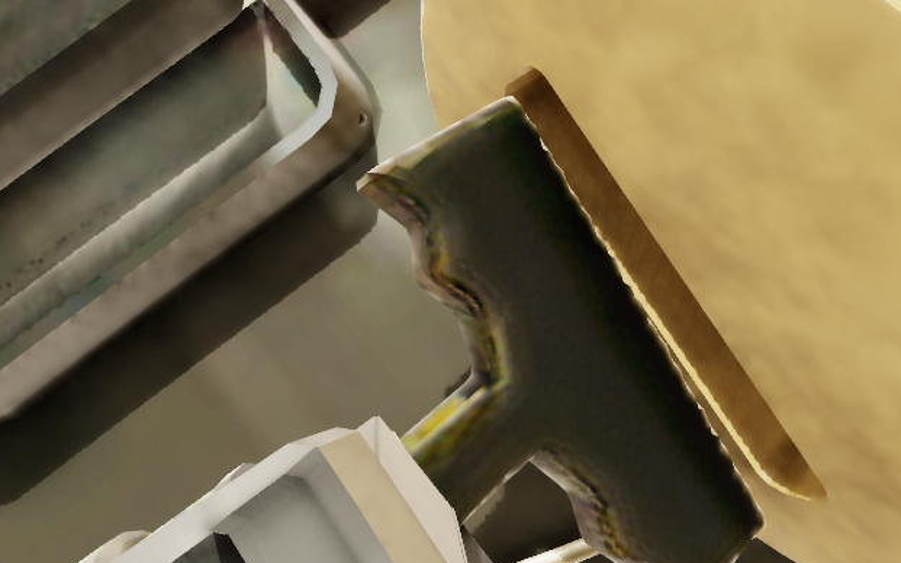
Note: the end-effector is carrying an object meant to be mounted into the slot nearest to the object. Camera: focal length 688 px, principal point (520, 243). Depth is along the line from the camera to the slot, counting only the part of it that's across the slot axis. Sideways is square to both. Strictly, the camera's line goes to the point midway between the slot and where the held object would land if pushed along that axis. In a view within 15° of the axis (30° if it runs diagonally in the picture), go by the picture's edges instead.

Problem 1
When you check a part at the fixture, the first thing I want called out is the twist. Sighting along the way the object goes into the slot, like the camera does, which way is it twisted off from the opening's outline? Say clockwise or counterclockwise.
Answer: clockwise
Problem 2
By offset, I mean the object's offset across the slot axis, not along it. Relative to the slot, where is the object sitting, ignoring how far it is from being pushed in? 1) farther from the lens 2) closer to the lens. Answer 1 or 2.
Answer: 1
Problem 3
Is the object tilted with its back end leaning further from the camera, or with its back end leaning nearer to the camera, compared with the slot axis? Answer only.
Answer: Nearer
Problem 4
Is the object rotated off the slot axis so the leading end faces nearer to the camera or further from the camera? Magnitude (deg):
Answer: 5° further
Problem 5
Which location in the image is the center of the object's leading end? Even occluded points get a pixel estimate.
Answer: (633, 316)
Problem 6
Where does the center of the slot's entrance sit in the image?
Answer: (660, 292)
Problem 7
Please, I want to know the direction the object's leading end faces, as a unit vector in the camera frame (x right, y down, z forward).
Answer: [0.74, -0.53, 0.43]
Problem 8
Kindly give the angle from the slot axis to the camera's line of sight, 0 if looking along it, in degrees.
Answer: 63
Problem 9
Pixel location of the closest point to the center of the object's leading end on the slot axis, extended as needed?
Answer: (637, 311)
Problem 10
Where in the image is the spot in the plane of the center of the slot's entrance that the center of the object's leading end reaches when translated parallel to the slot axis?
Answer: (655, 298)
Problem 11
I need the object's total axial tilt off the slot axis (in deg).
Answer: 5
